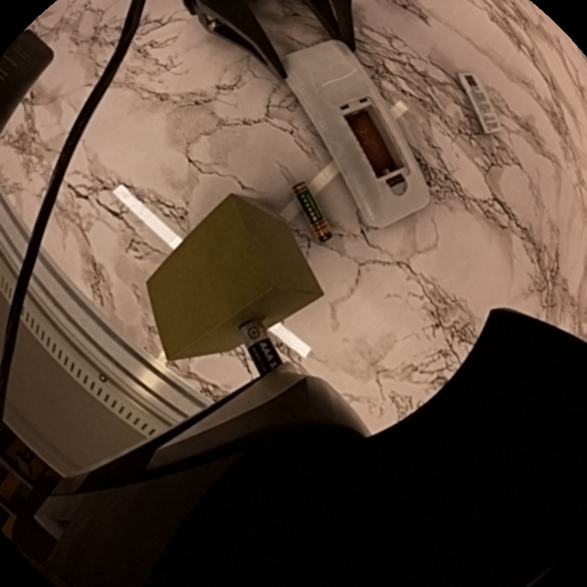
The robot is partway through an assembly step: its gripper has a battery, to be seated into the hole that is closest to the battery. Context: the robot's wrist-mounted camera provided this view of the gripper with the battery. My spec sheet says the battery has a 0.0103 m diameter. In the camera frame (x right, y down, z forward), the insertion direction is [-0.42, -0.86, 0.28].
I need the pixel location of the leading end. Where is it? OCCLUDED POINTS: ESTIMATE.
[248, 324]

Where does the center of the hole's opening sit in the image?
[252, 322]

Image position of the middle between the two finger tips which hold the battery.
[281, 382]

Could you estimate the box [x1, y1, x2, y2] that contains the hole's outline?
[238, 315, 266, 329]

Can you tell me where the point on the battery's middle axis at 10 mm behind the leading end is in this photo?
[259, 346]

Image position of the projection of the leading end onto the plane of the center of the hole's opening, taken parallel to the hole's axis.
[246, 318]

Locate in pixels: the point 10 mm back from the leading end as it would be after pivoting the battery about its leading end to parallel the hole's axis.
[258, 347]

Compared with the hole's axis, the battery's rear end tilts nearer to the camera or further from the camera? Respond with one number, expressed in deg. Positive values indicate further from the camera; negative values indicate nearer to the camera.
-3

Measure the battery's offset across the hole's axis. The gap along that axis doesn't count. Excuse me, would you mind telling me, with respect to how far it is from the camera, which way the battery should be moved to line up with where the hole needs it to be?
Farther from the camera

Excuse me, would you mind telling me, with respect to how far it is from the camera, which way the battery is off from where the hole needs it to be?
Too near the camera

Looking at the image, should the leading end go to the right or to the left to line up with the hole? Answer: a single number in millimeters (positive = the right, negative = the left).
+1.7

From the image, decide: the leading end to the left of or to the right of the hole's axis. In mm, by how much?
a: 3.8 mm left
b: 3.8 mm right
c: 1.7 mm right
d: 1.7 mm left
d

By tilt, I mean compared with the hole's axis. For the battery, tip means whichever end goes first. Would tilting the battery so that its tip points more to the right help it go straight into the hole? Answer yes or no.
yes

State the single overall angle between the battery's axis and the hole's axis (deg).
5°
